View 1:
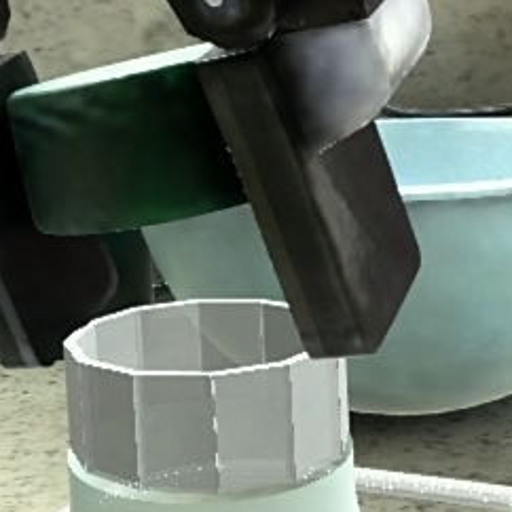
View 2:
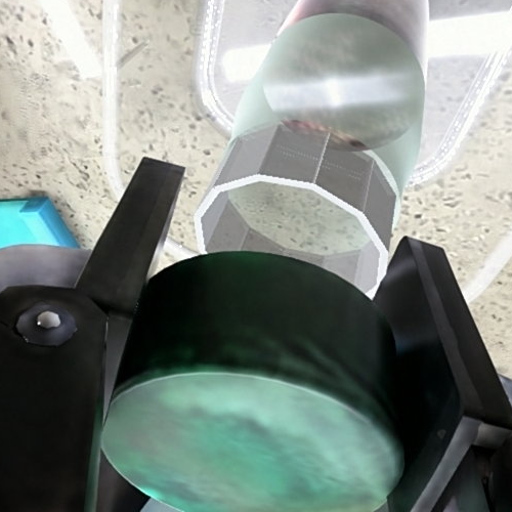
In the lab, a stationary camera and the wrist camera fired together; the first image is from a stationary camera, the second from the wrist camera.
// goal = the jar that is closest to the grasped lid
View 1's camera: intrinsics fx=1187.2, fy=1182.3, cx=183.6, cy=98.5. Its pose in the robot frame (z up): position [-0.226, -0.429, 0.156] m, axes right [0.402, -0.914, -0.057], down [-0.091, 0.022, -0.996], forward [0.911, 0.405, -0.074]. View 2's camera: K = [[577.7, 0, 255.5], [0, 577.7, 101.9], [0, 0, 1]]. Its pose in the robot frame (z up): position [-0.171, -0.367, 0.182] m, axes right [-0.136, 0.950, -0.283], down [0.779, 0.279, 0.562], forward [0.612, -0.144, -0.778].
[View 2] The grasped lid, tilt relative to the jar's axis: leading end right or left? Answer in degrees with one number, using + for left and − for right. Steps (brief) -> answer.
Leading end at [259, 344]
10 mm back along its center line: [251, 407]
If it were straight, that would be at [239, 407]
The difference has a component of 11.0 px right
At about 7.2 px/mm, that's 11.0 / 7.2 = 1.5 mm
Its back end leans asin(1.5 / 10) = 9° that way, so its leading end points left
Final answer: 9

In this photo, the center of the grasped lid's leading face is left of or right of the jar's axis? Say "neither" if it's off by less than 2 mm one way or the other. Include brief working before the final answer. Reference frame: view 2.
Leading end at [259, 344], jar at [287, 251]
Gap along the axis ≈ 18.8 mm
Pushed straight on, it lands at [288, 251]
Its miss has a component of 1.4 px right
Scale that way ≈ 5.61 px/mm
Offset = 1.4 / 5.61 = 0.2 mm
Final answer: neither

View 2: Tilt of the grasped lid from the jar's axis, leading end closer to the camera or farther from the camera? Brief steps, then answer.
If it were straight, the grasped lid would be seen about 60° from end-on
It's seen about 56° from end-on
Its back end leans 60 - 56 = 4° closer to the camera, so its leading end points farther from the camera
Final answer: farther

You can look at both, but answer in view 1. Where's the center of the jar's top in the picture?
[204, 333]

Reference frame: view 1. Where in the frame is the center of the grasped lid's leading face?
[193, 190]

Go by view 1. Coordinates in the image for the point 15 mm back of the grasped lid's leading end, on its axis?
[166, 76]

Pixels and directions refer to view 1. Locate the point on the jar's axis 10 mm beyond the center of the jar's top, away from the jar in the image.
[199, 257]

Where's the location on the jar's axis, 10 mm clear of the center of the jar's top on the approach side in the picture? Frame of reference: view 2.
[272, 297]

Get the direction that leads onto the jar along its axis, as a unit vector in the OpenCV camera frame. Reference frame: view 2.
[0.28, -0.56, 0.78]

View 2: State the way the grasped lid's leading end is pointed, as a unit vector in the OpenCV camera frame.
[0.12, -0.53, 0.84]

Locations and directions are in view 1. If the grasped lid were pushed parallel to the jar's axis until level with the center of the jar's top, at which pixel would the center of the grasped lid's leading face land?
[201, 333]
